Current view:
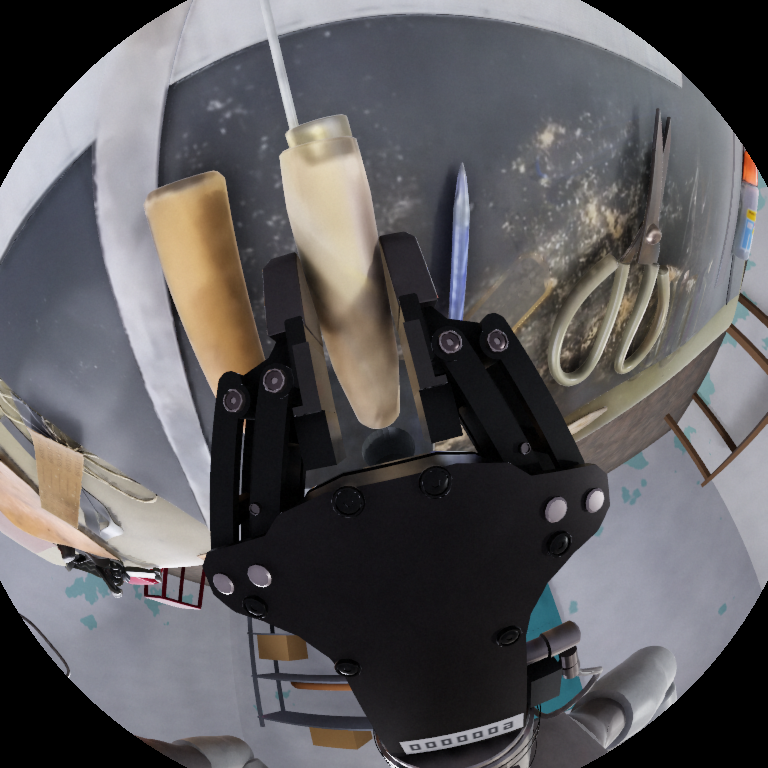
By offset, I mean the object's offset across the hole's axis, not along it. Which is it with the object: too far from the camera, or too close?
Too far from the camera, 2 mm.
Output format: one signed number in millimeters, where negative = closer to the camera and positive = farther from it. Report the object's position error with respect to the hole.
2
